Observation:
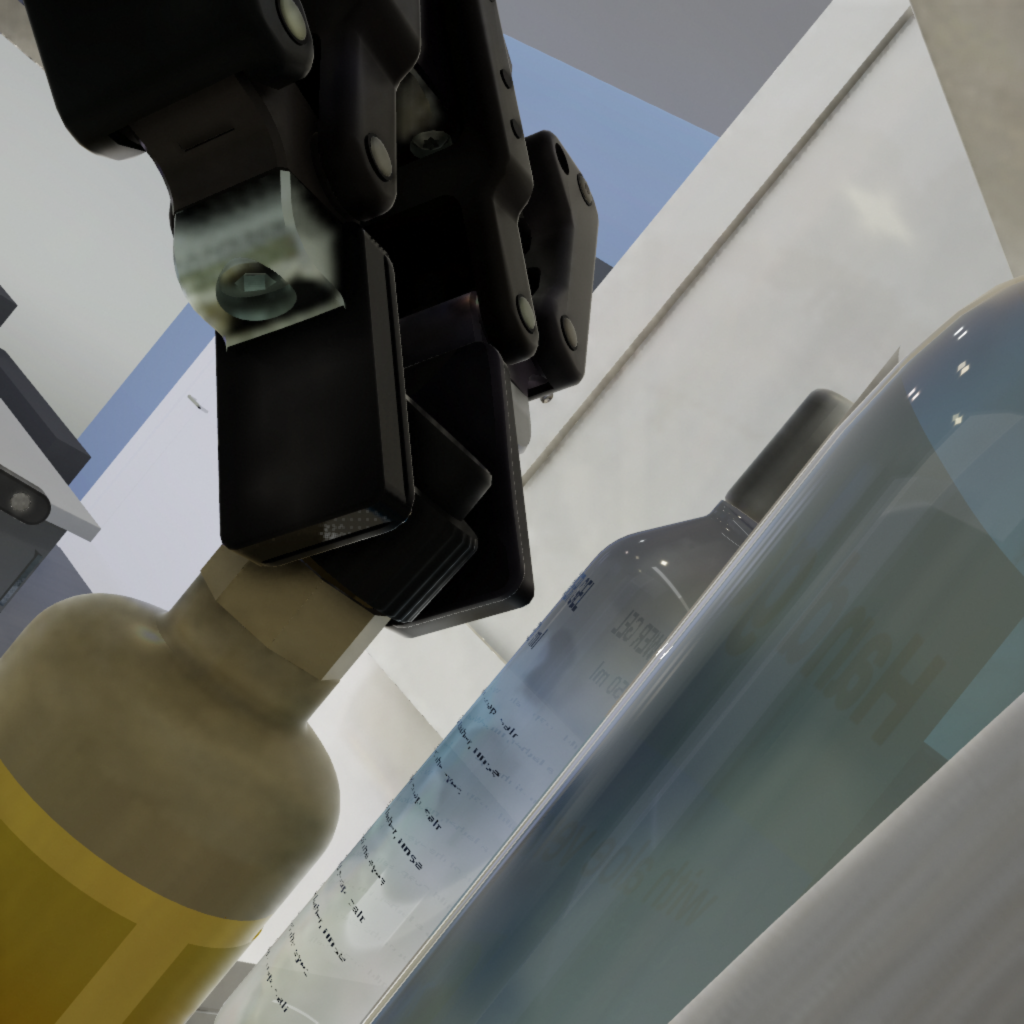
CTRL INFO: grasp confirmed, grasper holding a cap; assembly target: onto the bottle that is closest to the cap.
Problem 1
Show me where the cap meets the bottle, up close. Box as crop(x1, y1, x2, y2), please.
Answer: crop(140, 330, 460, 650)
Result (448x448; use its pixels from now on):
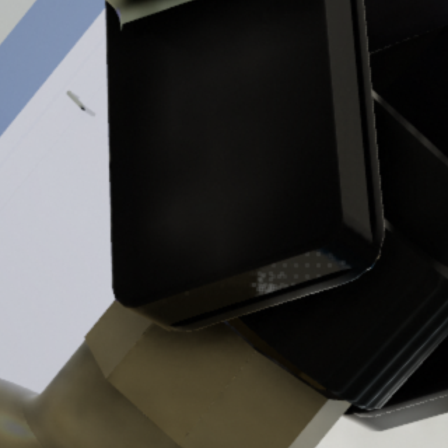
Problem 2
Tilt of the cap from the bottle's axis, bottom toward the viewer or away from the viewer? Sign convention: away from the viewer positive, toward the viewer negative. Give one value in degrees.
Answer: 1
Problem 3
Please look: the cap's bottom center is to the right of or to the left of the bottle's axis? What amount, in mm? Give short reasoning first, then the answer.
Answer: Bottom at (264, 307), bottle at (257, 325)
Gap along the axis ≈ 1.8 mm
Pushed straight on, it lands at (252, 322)
Its miss has a component of 5.9 px to the left
Scale that way ≈ 11.26 px/mm
Offset = 5.9 / 11.26 = 0.5 mm
Final answer: Left, 0.5 mm
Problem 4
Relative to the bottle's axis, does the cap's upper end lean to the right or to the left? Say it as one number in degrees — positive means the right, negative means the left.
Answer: 3
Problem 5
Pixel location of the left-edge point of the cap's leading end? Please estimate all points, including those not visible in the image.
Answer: (148, 204)
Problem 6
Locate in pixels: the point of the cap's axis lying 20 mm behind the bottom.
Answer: (416, 141)
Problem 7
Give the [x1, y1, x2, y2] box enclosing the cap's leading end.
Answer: [146, 204, 377, 413]
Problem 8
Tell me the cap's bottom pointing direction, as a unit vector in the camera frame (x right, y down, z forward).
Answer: [-0.68, 0.73, 0.04]
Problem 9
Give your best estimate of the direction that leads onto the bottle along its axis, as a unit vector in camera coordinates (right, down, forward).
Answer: [-0.64, 0.77, 0.03]
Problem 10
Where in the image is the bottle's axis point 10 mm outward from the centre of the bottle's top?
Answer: (328, 239)
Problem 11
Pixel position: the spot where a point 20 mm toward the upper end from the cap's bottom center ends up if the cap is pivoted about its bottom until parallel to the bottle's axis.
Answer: (407, 133)
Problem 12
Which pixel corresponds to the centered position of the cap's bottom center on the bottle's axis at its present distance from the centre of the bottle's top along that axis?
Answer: (269, 310)
